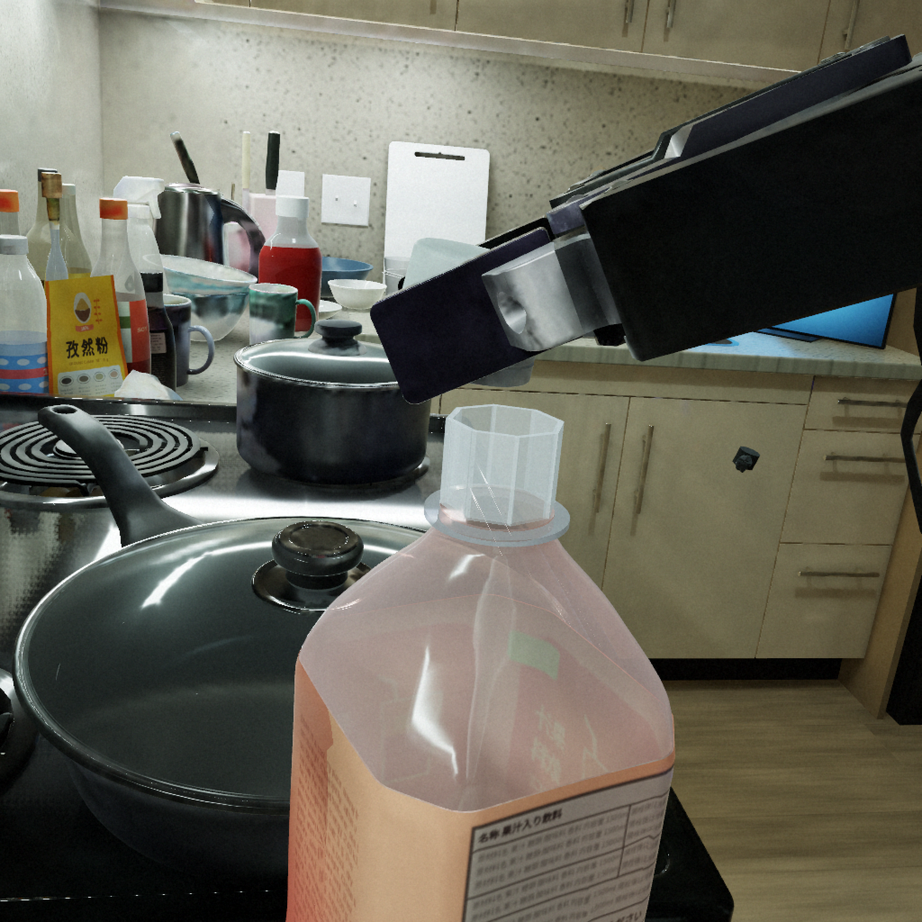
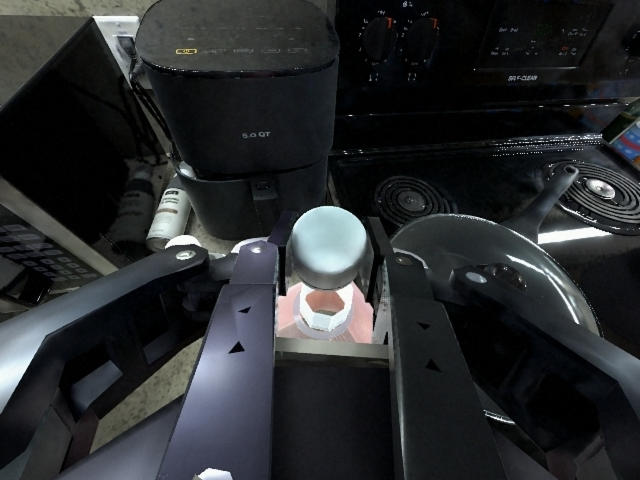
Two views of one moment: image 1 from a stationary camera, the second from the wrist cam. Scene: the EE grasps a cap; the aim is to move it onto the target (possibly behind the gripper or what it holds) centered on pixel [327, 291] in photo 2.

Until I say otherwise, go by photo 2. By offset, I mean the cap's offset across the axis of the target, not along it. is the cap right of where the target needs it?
no

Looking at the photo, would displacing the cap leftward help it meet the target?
No

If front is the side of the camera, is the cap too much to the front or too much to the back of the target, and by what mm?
Too much to the back, 11.0 mm.

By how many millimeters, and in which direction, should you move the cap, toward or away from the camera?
11.0 mm toward the camera

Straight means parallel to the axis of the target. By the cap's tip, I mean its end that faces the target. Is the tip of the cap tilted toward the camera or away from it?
away
